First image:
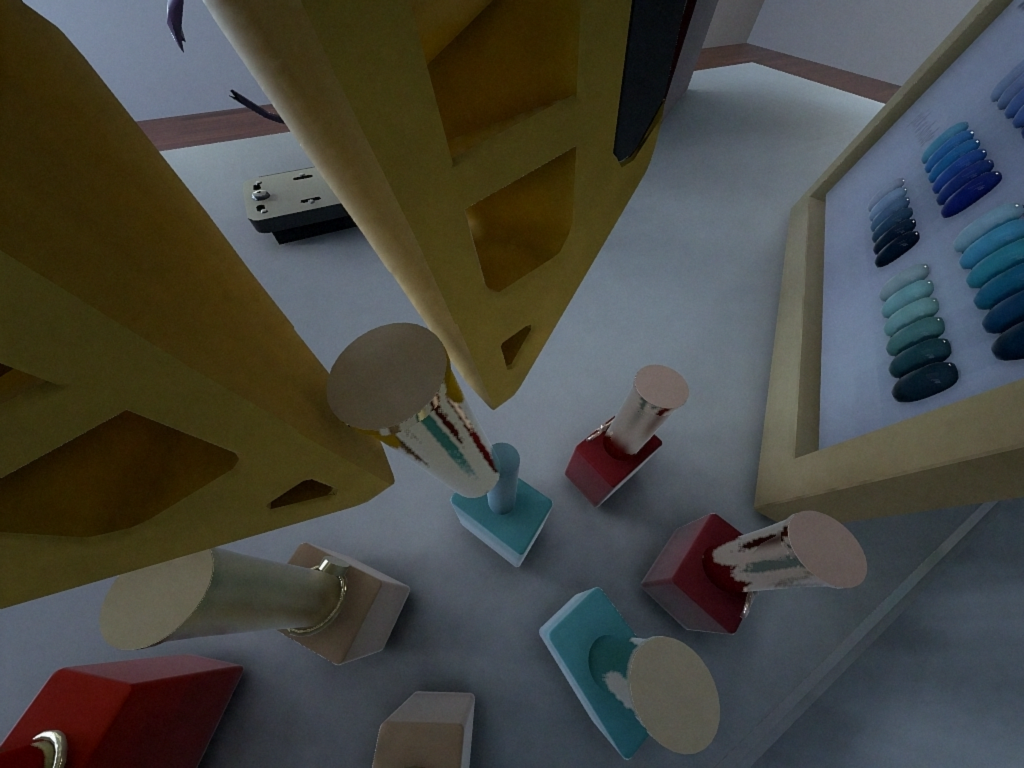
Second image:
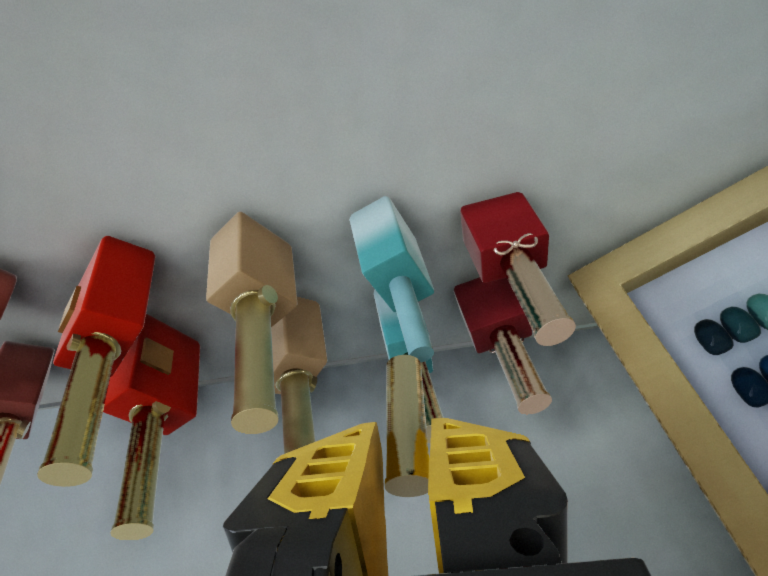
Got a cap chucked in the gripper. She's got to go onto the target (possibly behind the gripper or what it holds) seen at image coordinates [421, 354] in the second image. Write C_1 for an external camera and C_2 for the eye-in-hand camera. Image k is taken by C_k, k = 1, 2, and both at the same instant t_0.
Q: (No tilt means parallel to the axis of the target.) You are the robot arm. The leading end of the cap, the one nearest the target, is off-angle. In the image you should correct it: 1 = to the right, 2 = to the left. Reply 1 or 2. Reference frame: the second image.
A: 2

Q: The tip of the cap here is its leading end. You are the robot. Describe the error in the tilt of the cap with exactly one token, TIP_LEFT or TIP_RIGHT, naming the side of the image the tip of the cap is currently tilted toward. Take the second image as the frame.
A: TIP_RIGHT

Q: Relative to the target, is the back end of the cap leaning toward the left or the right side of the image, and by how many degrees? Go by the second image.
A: Toward the left side, 10 degrees

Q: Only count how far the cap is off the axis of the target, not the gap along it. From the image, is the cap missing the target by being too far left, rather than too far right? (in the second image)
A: Yes

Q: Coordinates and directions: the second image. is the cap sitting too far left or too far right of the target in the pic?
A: too far left
